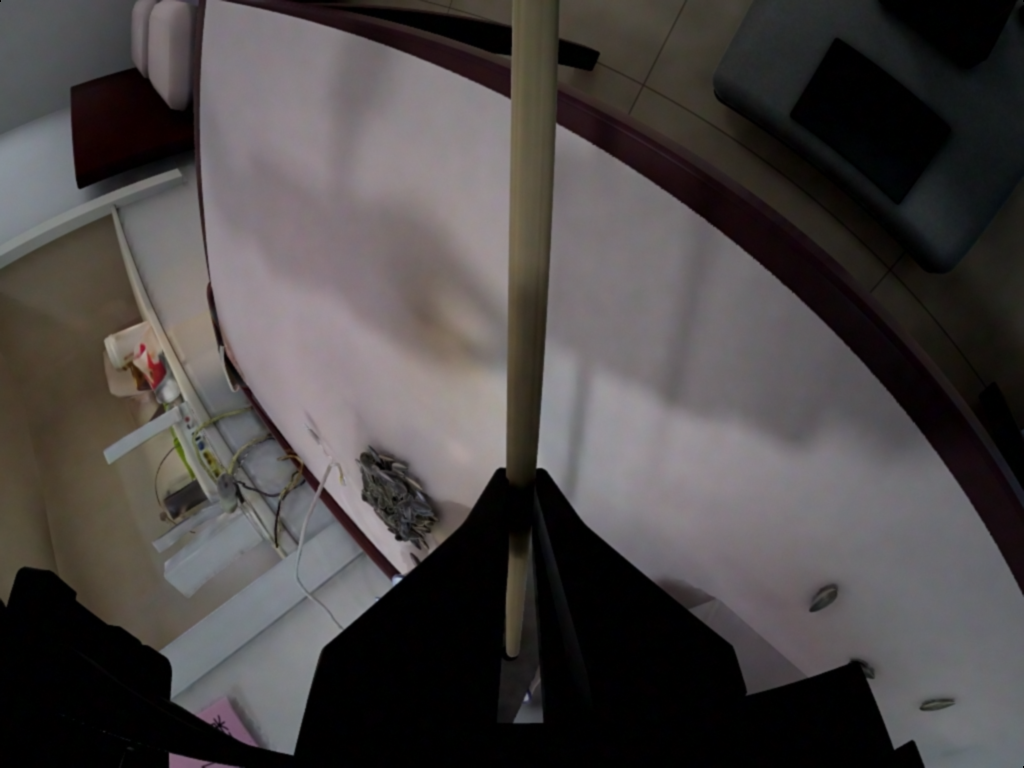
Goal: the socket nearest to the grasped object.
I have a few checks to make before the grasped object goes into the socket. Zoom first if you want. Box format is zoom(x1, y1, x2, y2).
zoom(470, 600, 570, 700)
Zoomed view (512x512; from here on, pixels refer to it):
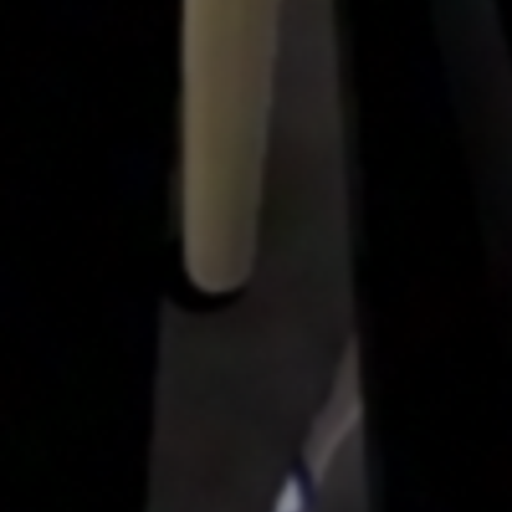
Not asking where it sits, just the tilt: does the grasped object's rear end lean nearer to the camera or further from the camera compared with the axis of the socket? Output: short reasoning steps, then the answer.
Leading end at (218, 267)
30 mm back along its center line: (225, 126)
If it were straight, that would be at (253, 161)
The difference has a component of 26.7 px further from the camera
At about 11.98 px/mm, that's 26.7 / 11.98 = 2.2 mm
Its rear end leans asin(2.2 / 30) = 4° that way, so its leading end points nearer to the camera
Answer: Further
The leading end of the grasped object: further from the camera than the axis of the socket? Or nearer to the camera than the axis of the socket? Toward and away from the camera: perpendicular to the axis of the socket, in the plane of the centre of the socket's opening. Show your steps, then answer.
Leading end at (218, 267), socket at (202, 271)
Gap along the axis ≈ 12.1 mm
Pushed straight in, it lands at (207, 302)
Its miss has a component of 28.6 px nearer to the camera
Scale that way ≈ 10.0 px/mm
Offset = 28.6 / 10.0 = 2.9 mm
Answer: Nearer
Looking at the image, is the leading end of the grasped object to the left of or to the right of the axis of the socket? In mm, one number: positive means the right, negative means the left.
+1.3
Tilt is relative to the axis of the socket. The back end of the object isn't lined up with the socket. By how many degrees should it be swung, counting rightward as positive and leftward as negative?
+5°
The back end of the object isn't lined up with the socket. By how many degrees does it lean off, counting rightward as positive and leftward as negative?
-5°
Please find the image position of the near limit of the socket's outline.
(190, 306)
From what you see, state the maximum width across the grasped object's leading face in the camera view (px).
64
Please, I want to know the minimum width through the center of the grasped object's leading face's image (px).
56
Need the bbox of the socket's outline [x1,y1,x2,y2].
[160, 234, 243, 308]
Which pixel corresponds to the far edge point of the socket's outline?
(213, 236)
